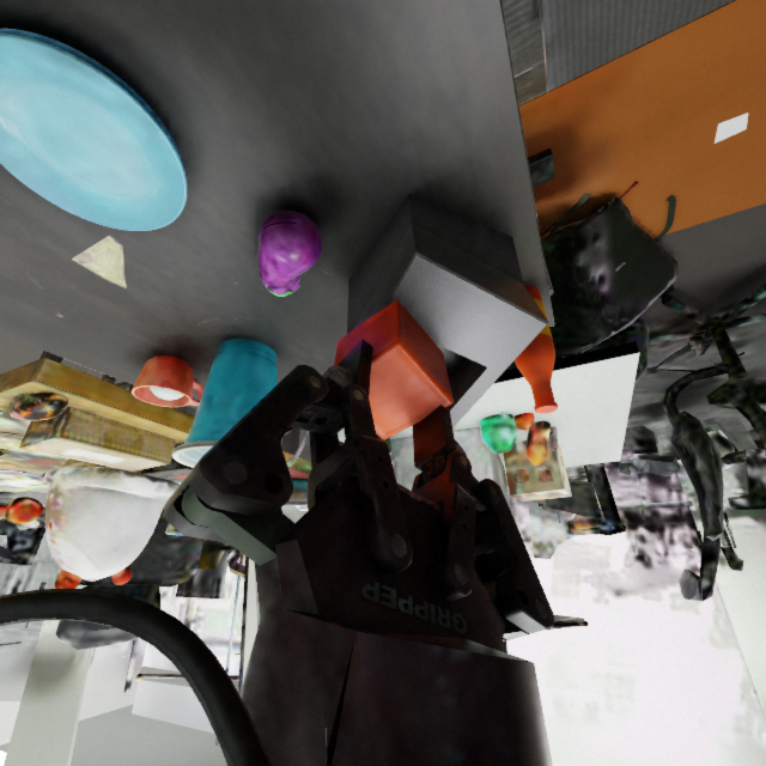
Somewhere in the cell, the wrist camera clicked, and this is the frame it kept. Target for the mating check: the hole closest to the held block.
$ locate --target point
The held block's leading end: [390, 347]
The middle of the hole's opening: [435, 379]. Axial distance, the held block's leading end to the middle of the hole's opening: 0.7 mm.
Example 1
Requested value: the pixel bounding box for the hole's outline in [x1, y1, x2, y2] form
[385, 337, 487, 415]
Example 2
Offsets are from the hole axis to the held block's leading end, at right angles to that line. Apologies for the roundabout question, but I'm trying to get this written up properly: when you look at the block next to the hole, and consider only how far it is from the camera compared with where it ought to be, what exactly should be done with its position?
Move it farther from the camera
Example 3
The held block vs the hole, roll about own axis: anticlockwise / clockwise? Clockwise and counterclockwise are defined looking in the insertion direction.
Clockwise
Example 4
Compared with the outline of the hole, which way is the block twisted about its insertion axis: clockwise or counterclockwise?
It's twisted clockwise.
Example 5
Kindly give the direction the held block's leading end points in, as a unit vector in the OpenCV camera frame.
[0.02, -0.63, 0.78]
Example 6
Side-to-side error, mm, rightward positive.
-26 mm
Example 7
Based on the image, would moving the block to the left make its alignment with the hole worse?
Yes
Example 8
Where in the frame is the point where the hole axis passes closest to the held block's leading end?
[435, 380]
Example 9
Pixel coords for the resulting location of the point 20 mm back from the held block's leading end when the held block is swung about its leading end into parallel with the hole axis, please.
[390, 367]
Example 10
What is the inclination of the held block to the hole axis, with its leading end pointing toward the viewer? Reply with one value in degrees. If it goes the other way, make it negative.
0
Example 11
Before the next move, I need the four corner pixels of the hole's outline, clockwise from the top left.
[422, 337], [487, 367], [446, 415], [385, 390]
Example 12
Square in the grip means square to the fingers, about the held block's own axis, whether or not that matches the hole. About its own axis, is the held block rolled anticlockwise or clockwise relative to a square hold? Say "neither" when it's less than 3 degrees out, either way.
Clockwise
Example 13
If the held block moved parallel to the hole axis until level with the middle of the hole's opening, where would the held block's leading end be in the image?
[390, 346]
